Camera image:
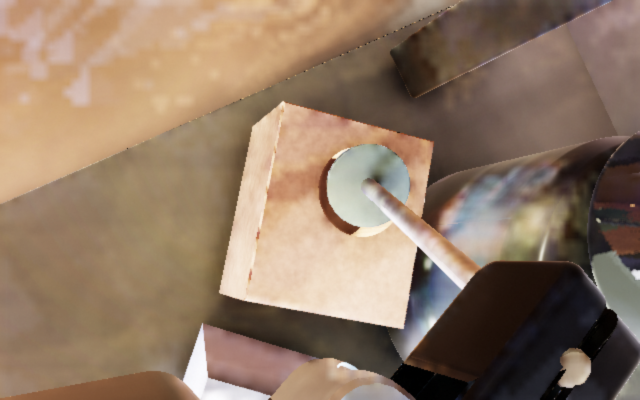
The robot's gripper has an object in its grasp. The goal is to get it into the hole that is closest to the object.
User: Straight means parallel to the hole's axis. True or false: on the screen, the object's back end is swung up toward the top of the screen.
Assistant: False

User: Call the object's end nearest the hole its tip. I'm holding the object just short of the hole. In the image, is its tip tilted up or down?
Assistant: Up

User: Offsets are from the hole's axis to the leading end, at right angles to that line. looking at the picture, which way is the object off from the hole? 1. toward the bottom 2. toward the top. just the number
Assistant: 2

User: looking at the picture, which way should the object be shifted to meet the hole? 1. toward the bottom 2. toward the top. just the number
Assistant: 1

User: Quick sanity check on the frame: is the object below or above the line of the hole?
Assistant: Above

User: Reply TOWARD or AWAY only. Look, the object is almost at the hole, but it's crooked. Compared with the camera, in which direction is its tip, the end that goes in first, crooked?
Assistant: AWAY

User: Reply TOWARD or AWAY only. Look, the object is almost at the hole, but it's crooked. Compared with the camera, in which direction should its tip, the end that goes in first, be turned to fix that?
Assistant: TOWARD

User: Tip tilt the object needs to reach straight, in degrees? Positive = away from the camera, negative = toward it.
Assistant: -14°

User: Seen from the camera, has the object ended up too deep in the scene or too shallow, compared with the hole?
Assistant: Too shallow

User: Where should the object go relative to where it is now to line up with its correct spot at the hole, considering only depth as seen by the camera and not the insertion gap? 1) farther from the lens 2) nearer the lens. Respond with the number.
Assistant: 1

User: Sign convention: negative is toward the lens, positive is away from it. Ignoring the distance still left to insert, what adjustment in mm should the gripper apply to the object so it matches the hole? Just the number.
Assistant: 2
